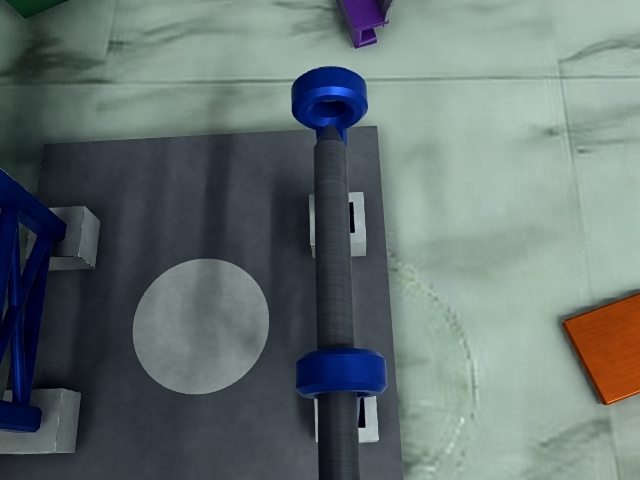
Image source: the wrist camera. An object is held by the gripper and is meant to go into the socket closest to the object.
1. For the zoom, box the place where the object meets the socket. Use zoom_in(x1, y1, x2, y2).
zoom_in(250, 30, 420, 200)
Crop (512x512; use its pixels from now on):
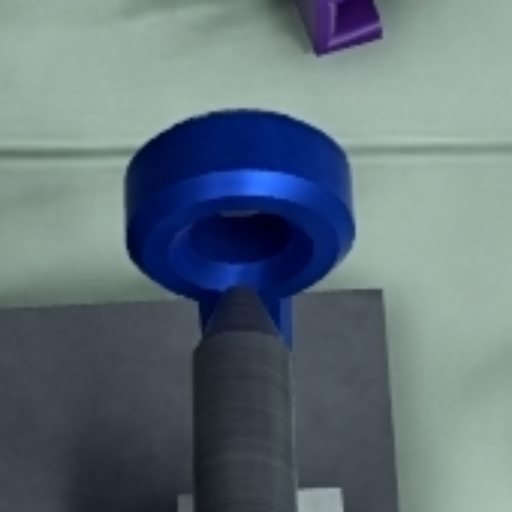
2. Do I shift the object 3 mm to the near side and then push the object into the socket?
Not yet. Swing the object's back end 2.6° to the far side, pivoting on its leading end. Then make that move, and push it straight in.
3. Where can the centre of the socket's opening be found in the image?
(240, 253)
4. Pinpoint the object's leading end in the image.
(239, 293)
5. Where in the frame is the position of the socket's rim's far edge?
(242, 289)
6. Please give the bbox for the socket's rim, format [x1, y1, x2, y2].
[173, 214, 307, 289]
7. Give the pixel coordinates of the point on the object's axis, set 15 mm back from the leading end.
(242, 399)
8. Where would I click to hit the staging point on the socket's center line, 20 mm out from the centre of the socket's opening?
(247, 399)
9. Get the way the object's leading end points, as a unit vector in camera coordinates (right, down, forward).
[-0.02, -0.92, 0.40]
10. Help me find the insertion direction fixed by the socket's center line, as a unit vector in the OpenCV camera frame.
[-0.03, -0.93, 0.36]
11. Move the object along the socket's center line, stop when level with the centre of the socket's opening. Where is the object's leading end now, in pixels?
(238, 264)
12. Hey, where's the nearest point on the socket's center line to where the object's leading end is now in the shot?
(242, 281)
